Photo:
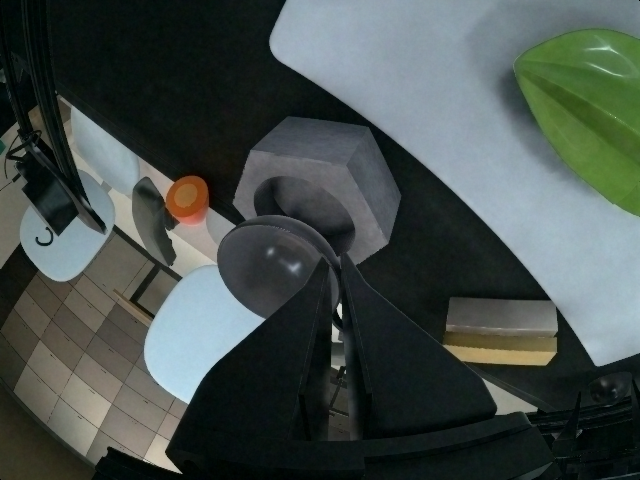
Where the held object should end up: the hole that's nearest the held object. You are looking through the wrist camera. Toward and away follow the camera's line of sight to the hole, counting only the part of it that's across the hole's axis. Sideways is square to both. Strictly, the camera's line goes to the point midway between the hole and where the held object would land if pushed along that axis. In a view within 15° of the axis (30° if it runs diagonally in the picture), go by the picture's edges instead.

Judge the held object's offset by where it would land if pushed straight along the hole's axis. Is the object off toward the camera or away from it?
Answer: away
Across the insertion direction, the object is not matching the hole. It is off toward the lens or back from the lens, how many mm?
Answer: Back from the lens, 10.5 mm.
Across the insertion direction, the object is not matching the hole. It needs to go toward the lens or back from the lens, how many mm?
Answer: Toward the lens, 10.5 mm.
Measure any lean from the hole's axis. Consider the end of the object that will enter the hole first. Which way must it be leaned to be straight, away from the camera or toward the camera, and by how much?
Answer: Toward the camera, 17.3°
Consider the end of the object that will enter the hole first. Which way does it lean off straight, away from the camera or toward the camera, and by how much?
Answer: Away from the camera, 17.3°
